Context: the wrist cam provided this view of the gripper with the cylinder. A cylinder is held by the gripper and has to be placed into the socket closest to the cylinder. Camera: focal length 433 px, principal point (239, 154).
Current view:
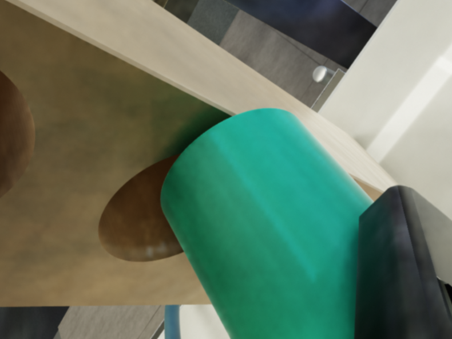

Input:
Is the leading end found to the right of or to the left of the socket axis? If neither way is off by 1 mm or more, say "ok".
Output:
right
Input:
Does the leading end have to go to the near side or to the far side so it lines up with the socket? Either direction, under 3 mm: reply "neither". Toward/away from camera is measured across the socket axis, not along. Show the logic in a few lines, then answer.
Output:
Leading end at (234, 170), socket at (178, 210)
Gap along the axis ≈ 2.9 mm
Pushed straight in, it lands at (227, 160)
Its miss has a component of 17.8 px to the near side
Scale that way ≈ 3.08 px/mm
Offset = 17.8 / 3.08 = 5.8 mm
Final answer: far side
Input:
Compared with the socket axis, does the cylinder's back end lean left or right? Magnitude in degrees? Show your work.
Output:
Leading end at (234, 170)
30 mm back along its center line: (336, 314)
If it were straight, that would be at (332, 313)
The difference has a component of 3.9 px right
At about 6.95 px/mm, that's 3.9 / 6.95 = 0.6 mm
Its back end leans asin(0.6 / 30) = 1° that way, so its leading end points left
Final answer: 1° right
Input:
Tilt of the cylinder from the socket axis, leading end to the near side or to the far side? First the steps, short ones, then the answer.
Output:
Leading end at (234, 170)
30 mm back along its center line: (336, 314)
If it were straight, that would be at (332, 313)
The difference has a component of 3.1 px to the far side
At about 1.92 px/mm, that's 3.1 / 1.92 = 1.6 mm
Its back end leans asin(1.6 / 30) = 3° that way, so its leading end points to the near side
Final answer: near side
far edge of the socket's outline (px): (202, 242)
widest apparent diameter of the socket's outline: 163 px
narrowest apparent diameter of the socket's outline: 92 px
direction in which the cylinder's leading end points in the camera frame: [-0.49, -0.67, 0.55]
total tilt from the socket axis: 3°
